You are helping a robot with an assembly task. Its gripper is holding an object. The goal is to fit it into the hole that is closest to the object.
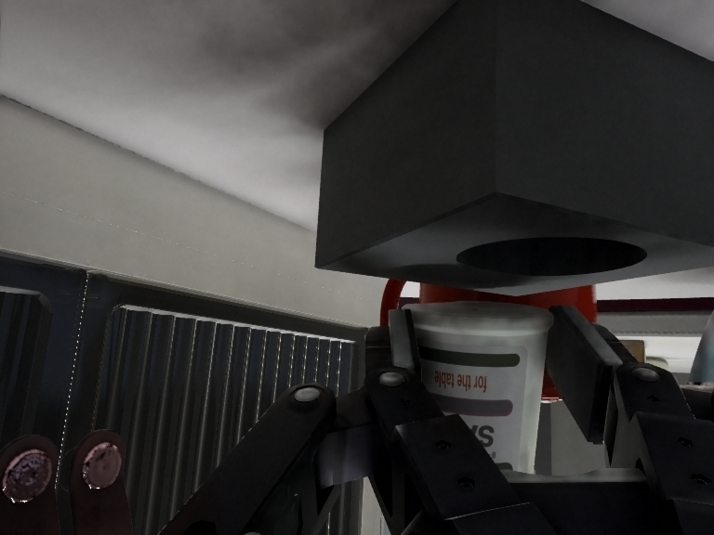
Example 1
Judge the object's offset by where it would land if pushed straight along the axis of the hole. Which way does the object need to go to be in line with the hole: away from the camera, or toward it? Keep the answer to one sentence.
It needs to go toward the camera.

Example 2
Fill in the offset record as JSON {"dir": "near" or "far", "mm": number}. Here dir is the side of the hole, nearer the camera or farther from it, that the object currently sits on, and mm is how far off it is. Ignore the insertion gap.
{"dir": "far", "mm": 24.3}

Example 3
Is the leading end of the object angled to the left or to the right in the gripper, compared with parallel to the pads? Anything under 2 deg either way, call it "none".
Right

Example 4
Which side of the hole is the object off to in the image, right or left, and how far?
Left, 18.9 mm

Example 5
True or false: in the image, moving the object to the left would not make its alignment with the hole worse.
False

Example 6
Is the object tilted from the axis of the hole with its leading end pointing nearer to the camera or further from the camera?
Nearer

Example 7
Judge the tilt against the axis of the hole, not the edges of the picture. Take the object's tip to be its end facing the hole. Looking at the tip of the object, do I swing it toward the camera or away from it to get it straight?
Away

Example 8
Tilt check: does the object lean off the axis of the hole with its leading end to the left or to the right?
Right

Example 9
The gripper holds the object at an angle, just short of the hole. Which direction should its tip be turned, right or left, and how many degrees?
Left, 2 degrees

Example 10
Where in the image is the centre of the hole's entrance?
(546,259)

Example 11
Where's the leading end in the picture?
(475,306)

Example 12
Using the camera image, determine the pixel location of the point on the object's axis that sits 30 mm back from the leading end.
(472,404)

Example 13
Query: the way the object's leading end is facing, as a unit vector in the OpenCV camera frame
[0.02, -1.00, -0.06]

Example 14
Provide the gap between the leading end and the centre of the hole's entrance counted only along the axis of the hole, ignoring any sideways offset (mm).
9.2 mm

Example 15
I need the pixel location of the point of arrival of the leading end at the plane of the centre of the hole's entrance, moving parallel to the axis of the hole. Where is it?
(475,276)

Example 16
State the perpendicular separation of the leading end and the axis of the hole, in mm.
30.8 mm
